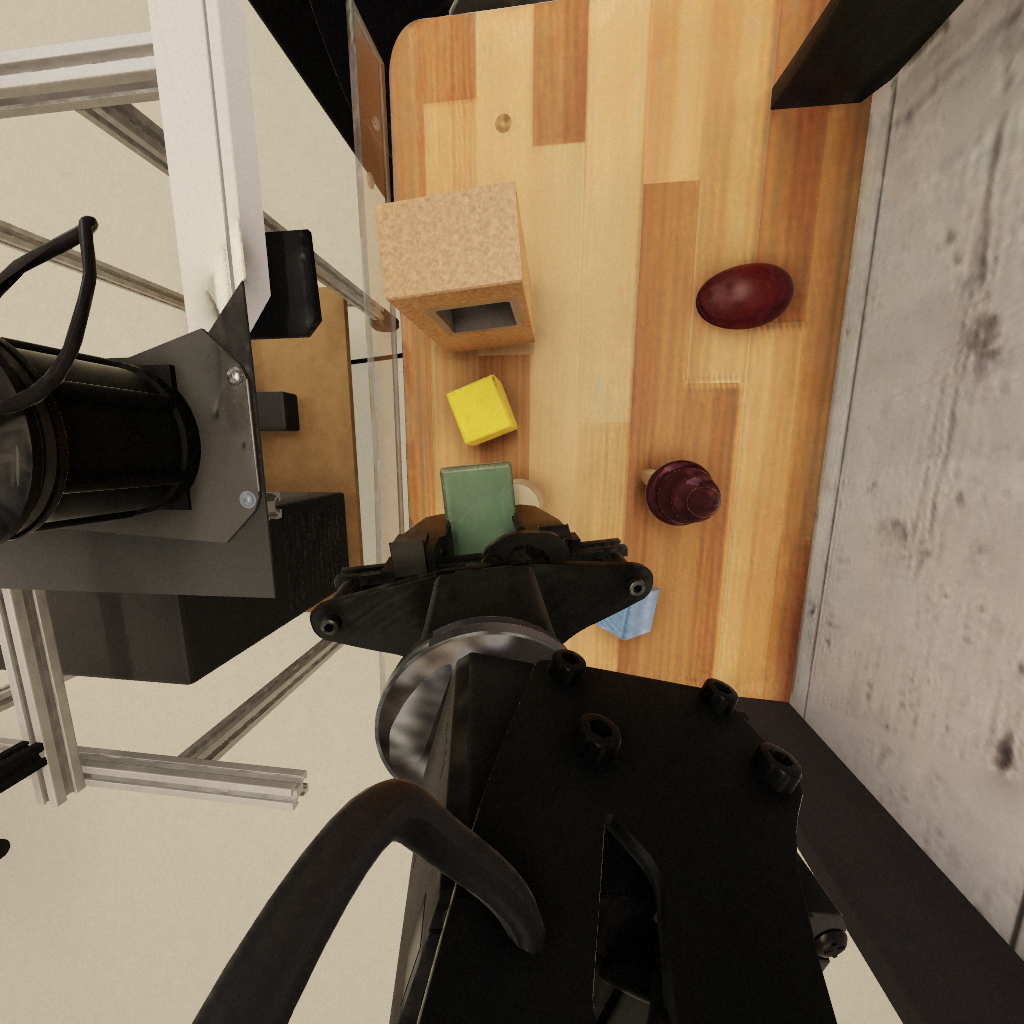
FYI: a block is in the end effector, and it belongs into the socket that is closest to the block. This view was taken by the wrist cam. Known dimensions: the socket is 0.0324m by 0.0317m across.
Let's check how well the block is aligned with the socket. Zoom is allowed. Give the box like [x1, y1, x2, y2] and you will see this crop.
[170, 120, 630, 580]
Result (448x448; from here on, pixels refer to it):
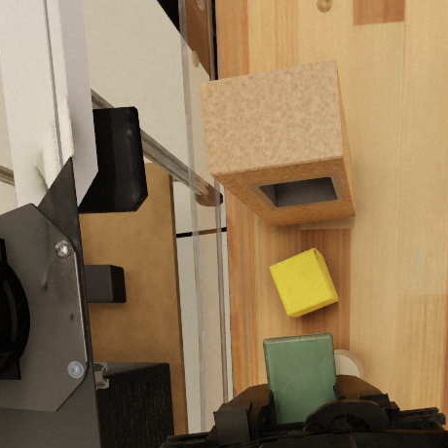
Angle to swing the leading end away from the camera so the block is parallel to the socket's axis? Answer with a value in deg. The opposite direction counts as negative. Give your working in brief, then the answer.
If it were straight, the block would be seen about 91° from end-on
It's seen about 91° from end-on
Its tail end leans 91 - 91 = 0°
So: 0
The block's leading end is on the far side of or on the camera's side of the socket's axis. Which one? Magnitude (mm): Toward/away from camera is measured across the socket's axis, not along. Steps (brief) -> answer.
Leading end at (298, 335), socket at (300, 193)
Gap along the axis ≈ 66.5 mm
Pushed straight in, it lands at (283, 180)
Its miss has a component of 14.0 px towards the camera
Scale that way ≈ 0.81 px/mm
Offset = 14.0 / 0.81 = 17.3 mm
So: camera's side, 17.3 mm
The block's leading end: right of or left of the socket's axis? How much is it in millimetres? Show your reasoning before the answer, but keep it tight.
Leading end at (298, 335), socket at (300, 193)
Gap along the axis ≈ 66.5 mm
Pushed straight in, it lands at (283, 180)
Its miss has a component of 15.7 px left
Scale that way ≈ 2.21 px/mm
Offset = 15.7 / 2.21 = 7.1 mm
So: left, 7.1 mm
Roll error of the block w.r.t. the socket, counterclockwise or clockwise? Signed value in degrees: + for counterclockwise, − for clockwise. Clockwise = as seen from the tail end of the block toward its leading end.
-9
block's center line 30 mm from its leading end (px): (305, 399)
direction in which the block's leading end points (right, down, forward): [-0.09, -0.99, -0.14]
